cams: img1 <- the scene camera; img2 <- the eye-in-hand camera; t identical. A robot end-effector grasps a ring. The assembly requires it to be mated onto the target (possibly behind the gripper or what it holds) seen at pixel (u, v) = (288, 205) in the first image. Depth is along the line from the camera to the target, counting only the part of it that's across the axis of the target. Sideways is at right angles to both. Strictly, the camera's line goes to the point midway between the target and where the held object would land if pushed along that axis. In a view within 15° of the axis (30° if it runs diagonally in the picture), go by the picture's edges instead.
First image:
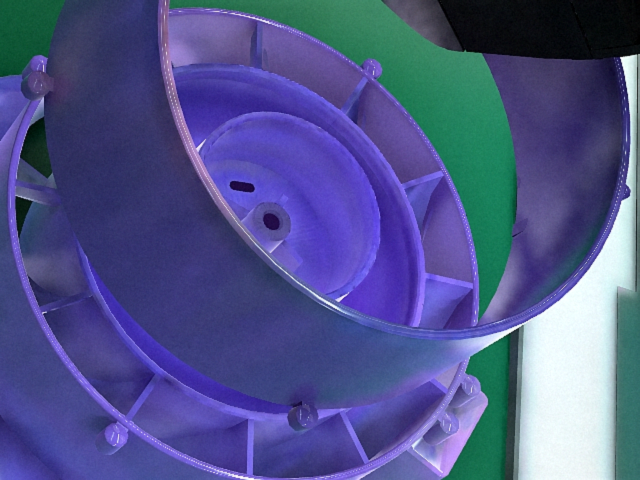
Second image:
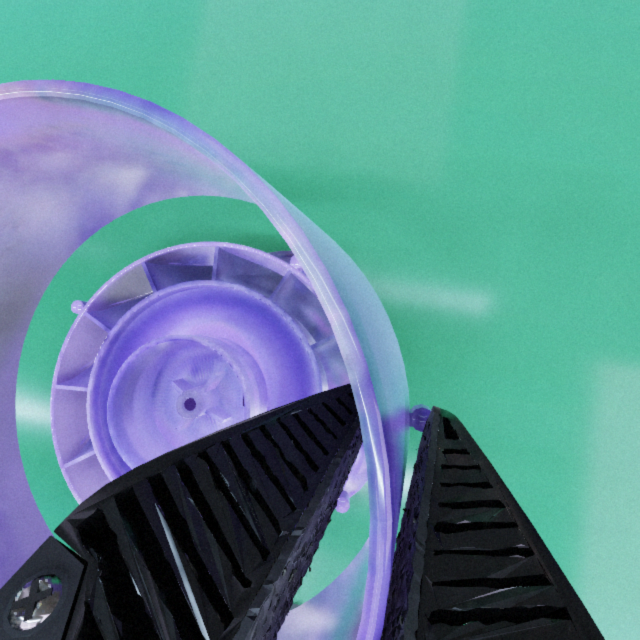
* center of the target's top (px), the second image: [176, 409]
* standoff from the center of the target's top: 14.3 mm
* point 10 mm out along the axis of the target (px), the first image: [307, 188]
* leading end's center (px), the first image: [298, 141]
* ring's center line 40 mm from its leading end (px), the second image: [42, 454]
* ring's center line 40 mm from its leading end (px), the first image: [387, 83]
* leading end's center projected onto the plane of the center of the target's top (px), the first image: [271, 167]
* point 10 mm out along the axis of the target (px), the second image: [159, 415]
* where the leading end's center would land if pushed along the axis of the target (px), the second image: [204, 397]
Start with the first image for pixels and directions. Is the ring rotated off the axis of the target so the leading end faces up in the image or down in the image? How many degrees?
up, 7°
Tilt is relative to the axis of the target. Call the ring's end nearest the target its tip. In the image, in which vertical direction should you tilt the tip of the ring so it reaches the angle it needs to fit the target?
Down
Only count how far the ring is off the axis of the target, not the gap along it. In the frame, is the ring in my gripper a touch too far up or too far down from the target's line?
up
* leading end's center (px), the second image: [183, 405]
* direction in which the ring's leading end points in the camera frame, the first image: [-0.49, 0.27, 0.83]
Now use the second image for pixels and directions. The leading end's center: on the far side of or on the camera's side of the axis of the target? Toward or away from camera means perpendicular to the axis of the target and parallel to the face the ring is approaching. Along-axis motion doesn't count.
camera's side
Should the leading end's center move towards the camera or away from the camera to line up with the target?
away
